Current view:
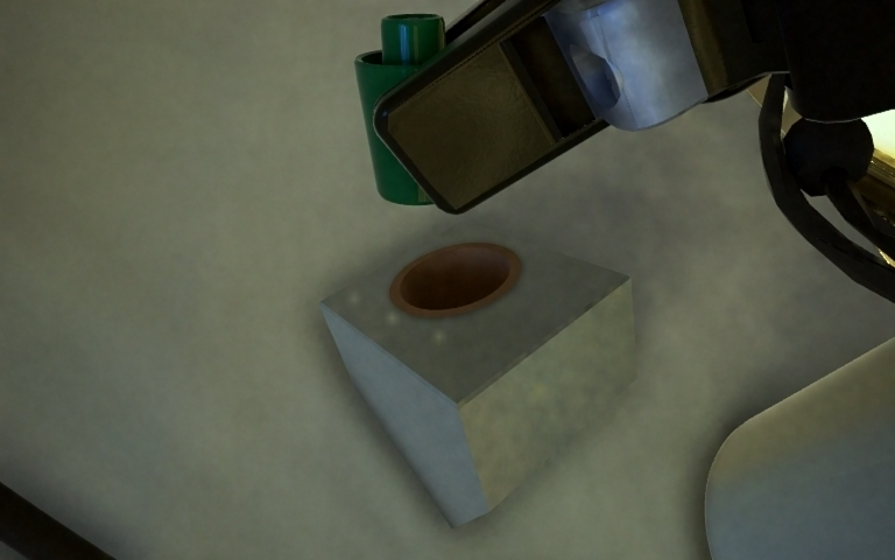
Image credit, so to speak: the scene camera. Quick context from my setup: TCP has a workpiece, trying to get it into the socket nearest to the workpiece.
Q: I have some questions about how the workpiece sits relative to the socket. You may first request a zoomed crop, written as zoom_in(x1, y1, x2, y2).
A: zoom_in(200, 0, 670, 470)
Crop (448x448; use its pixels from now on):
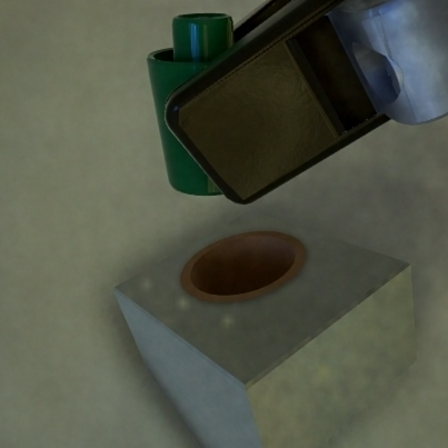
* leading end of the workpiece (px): (210, 179)

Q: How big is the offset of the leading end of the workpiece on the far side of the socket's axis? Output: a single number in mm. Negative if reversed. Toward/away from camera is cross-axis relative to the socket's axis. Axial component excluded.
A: -4
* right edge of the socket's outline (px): (294, 249)
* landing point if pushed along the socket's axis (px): (236, 275)
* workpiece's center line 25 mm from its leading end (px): (203, 33)
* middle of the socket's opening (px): (242, 263)
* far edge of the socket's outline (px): (235, 239)

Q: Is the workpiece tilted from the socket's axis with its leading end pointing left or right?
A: left

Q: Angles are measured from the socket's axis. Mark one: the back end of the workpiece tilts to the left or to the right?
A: right
